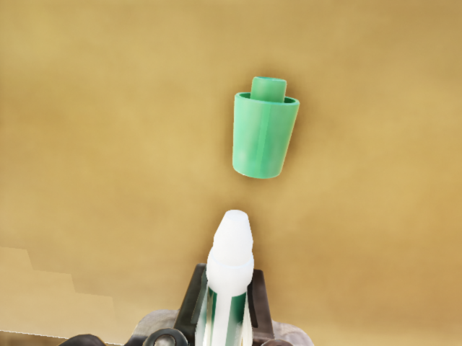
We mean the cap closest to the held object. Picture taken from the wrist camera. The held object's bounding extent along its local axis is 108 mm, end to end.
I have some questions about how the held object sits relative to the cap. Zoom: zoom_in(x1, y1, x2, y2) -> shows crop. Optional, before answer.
zoom_in(130, 100, 360, 330)
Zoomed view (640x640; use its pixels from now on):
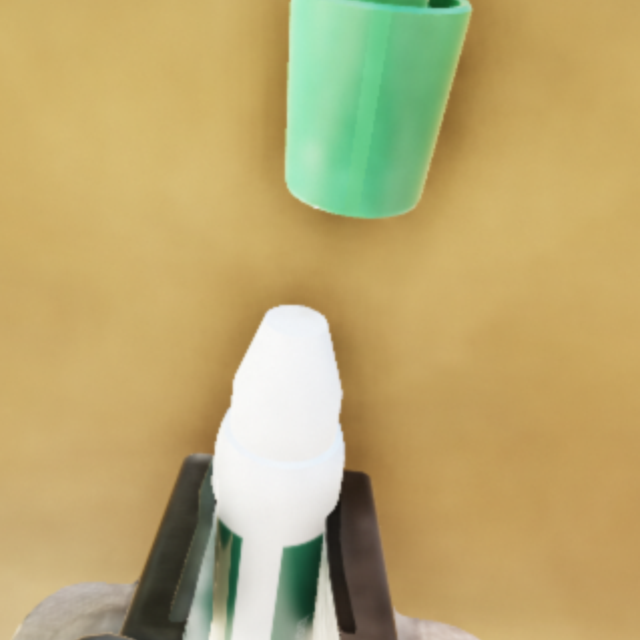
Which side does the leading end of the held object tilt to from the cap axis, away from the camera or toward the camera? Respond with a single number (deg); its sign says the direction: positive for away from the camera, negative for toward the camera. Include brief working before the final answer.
Leading end at (296, 320)
50 mm back along its center line: (259, 607)
If it were straight, that would be at (262, 587)
The difference has a component of 20.4 px toward the camera
At about 5.95 px/mm, that's 20.4 / 5.95 = 3.4 mm
Its back end leans asin(3.4 / 50) = 4° that way, so its leading end points away from the camera
Final answer: +4
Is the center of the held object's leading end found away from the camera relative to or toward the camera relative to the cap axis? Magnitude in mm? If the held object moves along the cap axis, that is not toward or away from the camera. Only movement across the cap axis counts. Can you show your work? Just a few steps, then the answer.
Leading end at (296, 320), cap at (352, 188)
Gap along the axis ≈ 18.0 mm
Pushed straight in, it lands at (312, 191)
Its miss has a component of 8.3 px toward the camera
Scale that way ≈ 3.28 px/mm
Offset = 8.3 / 3.28 = 2.5 mm
Final answer: 2.5 mm toward
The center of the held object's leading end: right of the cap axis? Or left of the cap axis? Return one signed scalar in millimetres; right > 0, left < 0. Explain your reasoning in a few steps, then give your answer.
Leading end at (296, 320), cap at (352, 188)
Gap along the axis ≈ 18.0 mm
Pushed straight in, it lands at (312, 191)
Its miss has a component of 39.0 px left
Scale that way ≈ 8.46 px/mm
Offset = 39.0 / 8.46 = 4.6 mm
Final answer: -4.6
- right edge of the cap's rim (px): (413, 197)
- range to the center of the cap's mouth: 8.5 cm
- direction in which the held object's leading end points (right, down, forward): [0.10, -0.93, -0.35]
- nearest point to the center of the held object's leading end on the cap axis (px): (333, 315)
